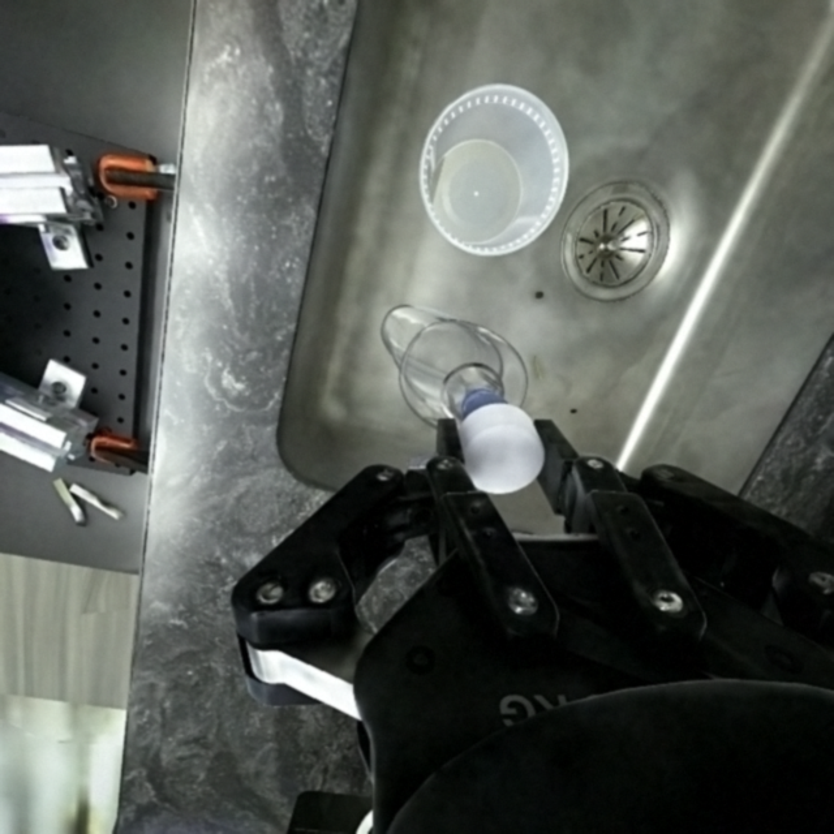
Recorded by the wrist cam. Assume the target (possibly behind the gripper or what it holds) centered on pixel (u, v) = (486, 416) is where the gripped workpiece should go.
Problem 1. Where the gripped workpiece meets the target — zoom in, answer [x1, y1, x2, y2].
[400, 360, 550, 510]
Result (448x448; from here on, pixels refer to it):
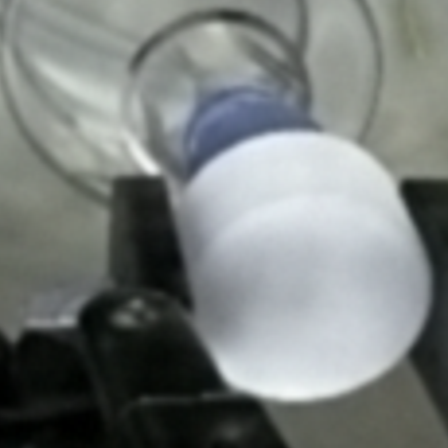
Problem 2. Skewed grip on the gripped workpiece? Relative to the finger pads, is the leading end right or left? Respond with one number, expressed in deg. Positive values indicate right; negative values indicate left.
0
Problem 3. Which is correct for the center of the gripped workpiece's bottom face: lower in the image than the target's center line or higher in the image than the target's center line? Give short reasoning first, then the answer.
Leading end at (285, 233), target at (259, 170)
Gap along the axis ≈ 4.9 mm
Pushed straight on, it lands at (277, 220)
Its miss has a component of 50.6 px down in the image
Scale that way ≈ 6.7 px/mm
Offset = 50.6 / 6.7 = 7.6 mm
Final answer: lower
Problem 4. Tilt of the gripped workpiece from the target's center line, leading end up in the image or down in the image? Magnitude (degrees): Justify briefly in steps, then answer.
Leading end at (285, 233)
10 mm back along its center line: (298, 273)
If it were straight, that would be at (303, 261)
The difference has a component of 12.6 px down in the image
At about 7.08 px/mm, that's 12.6 / 7.08 = 1.8 mm
Its tail end leans asin(1.8 / 10) = 10° that way, so its leading end points up in the image
Final answer: up, 10°
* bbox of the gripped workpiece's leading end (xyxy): [169, 130, 402, 326]
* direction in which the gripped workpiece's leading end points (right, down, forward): [0.00, -0.49, 0.87]
